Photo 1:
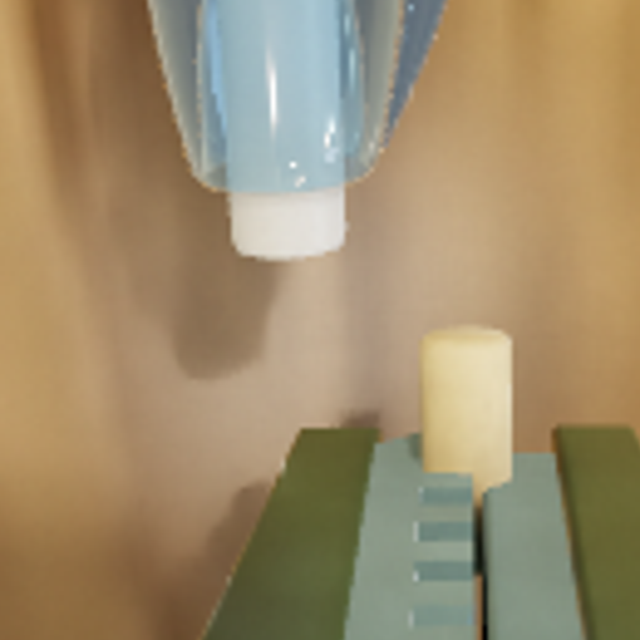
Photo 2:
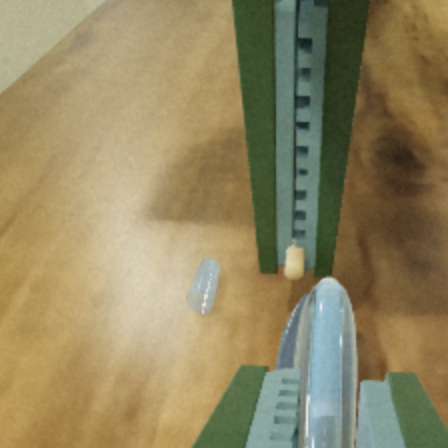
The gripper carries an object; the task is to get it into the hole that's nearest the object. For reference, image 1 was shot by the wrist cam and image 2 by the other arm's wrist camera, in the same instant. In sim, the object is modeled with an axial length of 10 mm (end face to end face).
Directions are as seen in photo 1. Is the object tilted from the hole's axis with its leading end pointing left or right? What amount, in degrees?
Right, 1 degree
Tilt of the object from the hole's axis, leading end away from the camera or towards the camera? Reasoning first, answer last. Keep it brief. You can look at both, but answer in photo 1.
Leading end at [465, 334]
10 mm back along its center line: [468, 575]
If it were straight, that would be at [469, 562]
The difference has a component of 15.5 px towards the camera
At about 11.06 px/mm, that's 15.5 / 11.06 = 1.4 mm
Its rear end leans asin(1.4 / 10) = 8° that way, so its leading end points away from the camera
So: Away
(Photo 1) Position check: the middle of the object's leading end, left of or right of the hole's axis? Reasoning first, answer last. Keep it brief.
Leading end at [465, 334], hole at [289, 242]
Gap along the axis ≈ 4.1 mm
Pushed straight in, it lands at [463, 234]
Its miss has a component of 173.9 px right
Scale that way ≈ 26.45 px/mm
Offset = 173.9 / 26.45 = 6.6 mm
So: Right
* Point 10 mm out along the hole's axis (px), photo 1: [304, 478]
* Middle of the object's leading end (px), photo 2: [294, 273]
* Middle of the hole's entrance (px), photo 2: [328, 287]
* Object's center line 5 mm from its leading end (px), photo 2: [295, 255]
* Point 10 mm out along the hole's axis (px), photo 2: [329, 256]
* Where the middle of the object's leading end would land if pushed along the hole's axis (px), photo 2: [292, 286]
